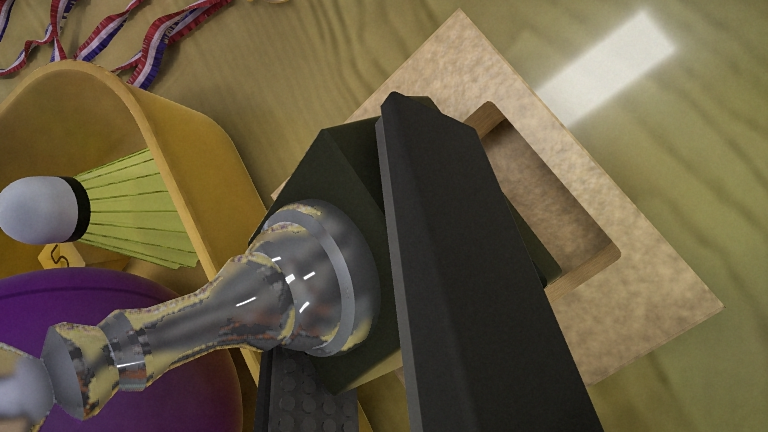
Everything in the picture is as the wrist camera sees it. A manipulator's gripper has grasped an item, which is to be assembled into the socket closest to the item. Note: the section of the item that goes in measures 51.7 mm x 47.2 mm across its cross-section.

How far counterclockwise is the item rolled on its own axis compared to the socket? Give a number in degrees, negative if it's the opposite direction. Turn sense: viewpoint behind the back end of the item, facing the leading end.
-0.2

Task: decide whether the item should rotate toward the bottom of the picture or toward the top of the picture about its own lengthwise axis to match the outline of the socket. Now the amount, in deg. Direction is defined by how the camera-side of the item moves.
up, 0.2 degrees

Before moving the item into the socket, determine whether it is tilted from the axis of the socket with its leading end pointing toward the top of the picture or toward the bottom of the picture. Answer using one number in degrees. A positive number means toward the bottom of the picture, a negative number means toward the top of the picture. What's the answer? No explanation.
-8.6

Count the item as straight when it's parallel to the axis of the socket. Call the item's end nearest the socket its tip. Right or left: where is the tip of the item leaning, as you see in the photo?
right

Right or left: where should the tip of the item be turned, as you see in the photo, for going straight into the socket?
left

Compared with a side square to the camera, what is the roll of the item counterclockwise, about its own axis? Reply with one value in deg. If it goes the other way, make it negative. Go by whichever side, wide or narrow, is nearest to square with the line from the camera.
17.6

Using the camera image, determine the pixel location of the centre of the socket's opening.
(481, 230)

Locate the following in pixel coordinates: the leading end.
(428, 234)

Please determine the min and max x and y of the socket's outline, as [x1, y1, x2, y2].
[363, 98, 624, 356]

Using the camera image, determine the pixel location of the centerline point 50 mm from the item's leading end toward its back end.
(261, 297)

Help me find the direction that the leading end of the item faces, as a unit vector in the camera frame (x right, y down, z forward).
[0.66, -0.19, 0.73]

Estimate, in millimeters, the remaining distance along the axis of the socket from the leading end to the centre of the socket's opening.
Can't tell exactly from nearly end-on: roughly 6 to 20 mm. A side view would settle it.

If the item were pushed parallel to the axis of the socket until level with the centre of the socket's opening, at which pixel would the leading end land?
(443, 229)
